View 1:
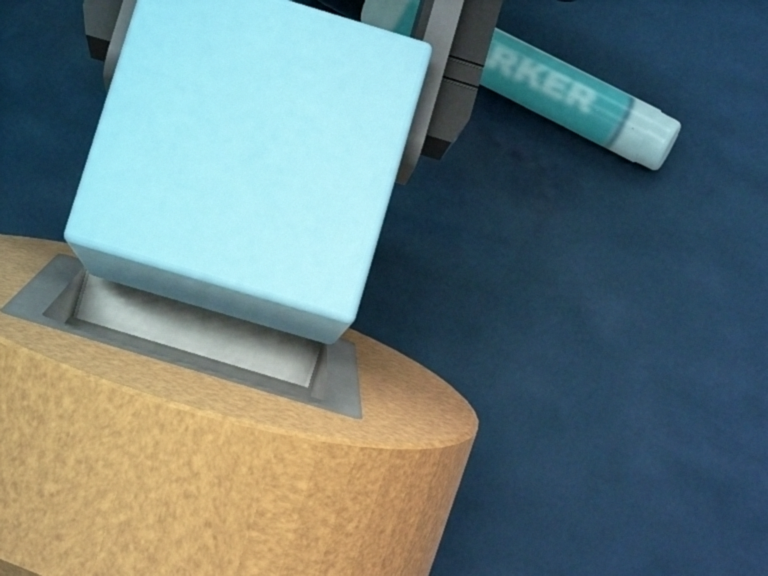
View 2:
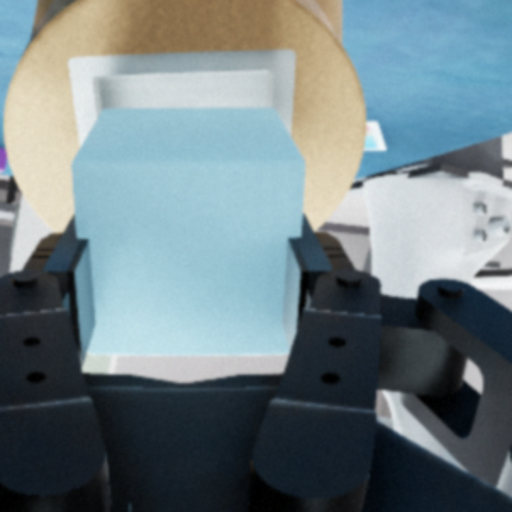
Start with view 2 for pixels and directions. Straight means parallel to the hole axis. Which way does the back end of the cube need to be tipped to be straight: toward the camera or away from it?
The back end needs to be tipped away from the camera.

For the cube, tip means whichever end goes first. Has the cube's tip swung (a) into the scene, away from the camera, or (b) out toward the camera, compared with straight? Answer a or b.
a

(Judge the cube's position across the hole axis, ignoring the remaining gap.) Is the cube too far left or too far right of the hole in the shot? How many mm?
Right, 1 mm

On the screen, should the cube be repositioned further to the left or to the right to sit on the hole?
It should be repositioned further to the left.

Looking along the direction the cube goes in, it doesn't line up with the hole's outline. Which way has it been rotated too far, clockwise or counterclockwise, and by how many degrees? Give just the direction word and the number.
clockwise 2

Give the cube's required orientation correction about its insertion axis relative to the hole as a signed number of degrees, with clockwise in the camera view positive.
-2°

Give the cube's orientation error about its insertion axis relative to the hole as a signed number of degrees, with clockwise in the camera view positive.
2°

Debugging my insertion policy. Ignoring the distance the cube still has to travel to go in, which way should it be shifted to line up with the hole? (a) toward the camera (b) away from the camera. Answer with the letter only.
a

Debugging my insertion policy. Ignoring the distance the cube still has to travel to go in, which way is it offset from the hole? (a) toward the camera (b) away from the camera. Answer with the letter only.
b
